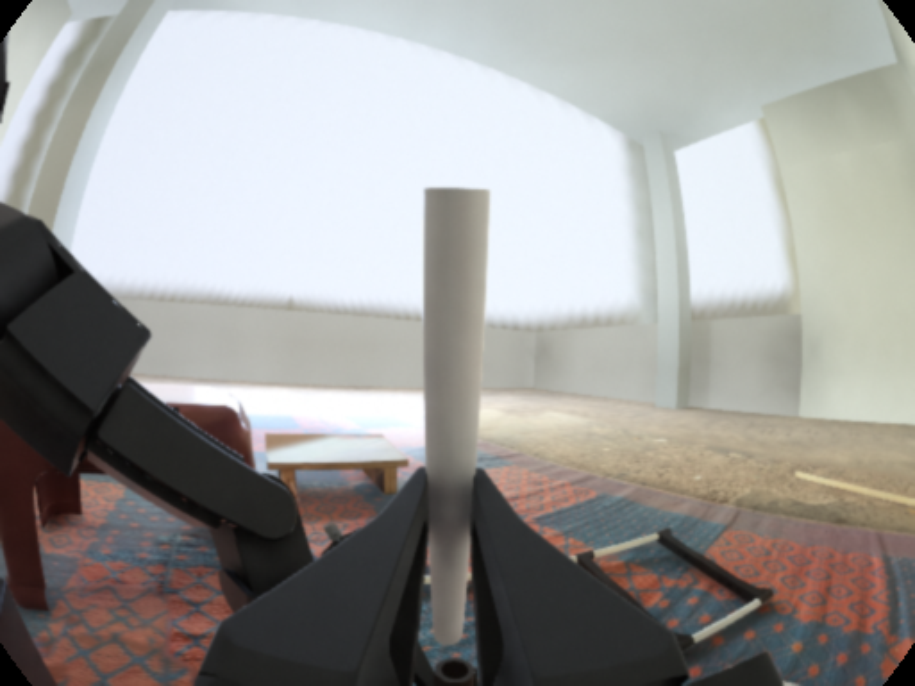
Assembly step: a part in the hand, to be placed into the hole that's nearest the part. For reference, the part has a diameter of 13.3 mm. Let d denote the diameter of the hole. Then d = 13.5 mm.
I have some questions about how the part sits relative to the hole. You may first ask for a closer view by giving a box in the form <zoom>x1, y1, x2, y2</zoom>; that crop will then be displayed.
<zoom>380, 506, 560, 686</zoom>
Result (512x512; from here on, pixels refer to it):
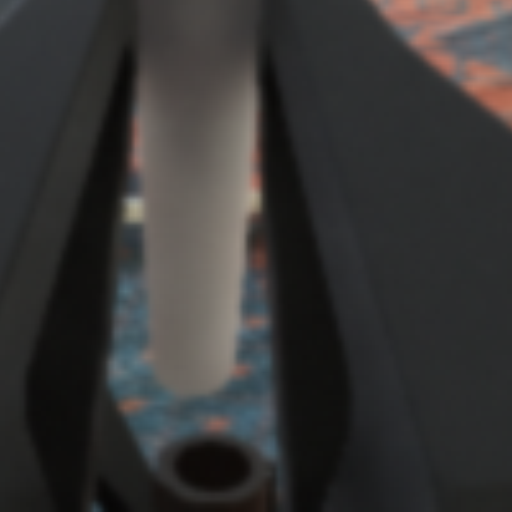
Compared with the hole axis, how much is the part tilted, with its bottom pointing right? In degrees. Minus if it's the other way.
0
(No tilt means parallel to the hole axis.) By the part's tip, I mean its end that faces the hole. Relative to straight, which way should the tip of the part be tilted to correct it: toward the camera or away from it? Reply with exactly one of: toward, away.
toward
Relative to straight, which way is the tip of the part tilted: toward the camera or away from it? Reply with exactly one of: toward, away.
away
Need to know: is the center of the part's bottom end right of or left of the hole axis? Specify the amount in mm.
left, 4.3 mm
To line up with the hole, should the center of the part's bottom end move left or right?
right
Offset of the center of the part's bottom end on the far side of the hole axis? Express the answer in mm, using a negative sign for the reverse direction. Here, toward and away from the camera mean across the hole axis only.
-0.4
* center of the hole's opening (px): x=212, y=466
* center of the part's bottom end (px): x=192, y=362
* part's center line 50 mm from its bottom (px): x=195, y=213
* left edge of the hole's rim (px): x=172, y=464
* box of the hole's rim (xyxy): [172, 441, 251, 492]
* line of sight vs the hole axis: 43°
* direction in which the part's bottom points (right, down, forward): [-0.02, 0.93, 0.37]
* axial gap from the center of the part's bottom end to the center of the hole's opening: 27.6 mm
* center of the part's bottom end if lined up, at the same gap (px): x=220, y=361
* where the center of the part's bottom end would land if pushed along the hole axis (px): x=187, y=466
